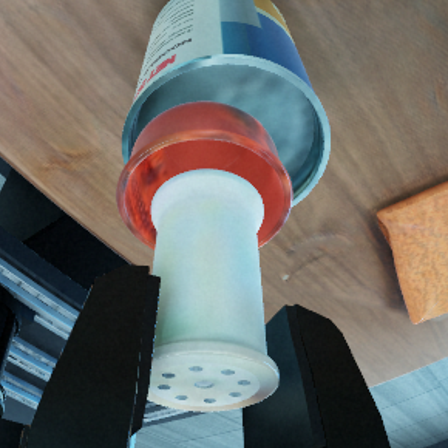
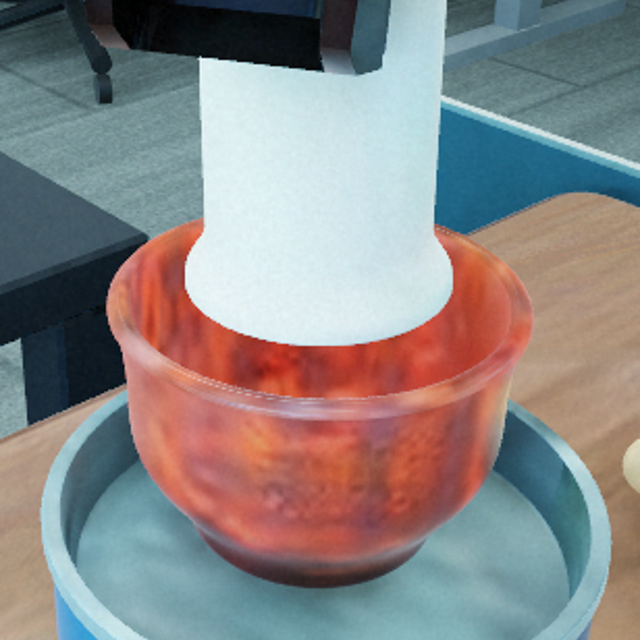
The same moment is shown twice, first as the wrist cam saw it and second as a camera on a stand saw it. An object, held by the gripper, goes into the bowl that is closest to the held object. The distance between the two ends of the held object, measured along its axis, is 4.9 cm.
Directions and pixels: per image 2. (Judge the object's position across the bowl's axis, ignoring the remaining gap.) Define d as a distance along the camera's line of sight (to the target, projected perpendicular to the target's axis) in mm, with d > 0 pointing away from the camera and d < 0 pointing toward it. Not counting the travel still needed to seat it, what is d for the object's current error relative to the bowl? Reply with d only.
-0.8
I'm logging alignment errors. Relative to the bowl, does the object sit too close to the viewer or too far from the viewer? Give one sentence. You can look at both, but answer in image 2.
It sits too close to the viewer.
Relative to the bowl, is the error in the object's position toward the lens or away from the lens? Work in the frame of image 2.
Toward the lens
